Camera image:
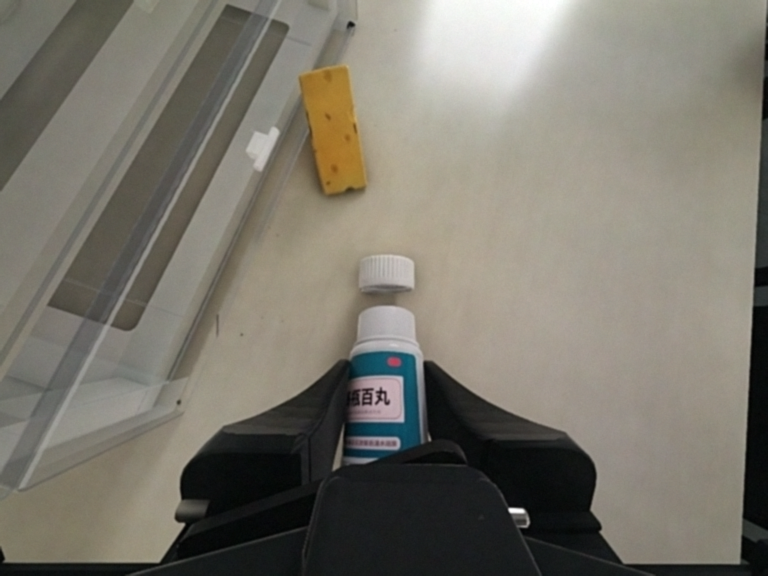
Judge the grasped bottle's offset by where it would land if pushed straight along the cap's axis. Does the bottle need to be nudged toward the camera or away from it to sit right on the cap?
Away from it

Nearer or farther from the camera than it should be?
nearer

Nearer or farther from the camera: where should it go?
farther

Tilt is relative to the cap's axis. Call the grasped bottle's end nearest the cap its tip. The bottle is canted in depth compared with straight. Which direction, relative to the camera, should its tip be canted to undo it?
Toward the camera

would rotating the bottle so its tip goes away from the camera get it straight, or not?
no
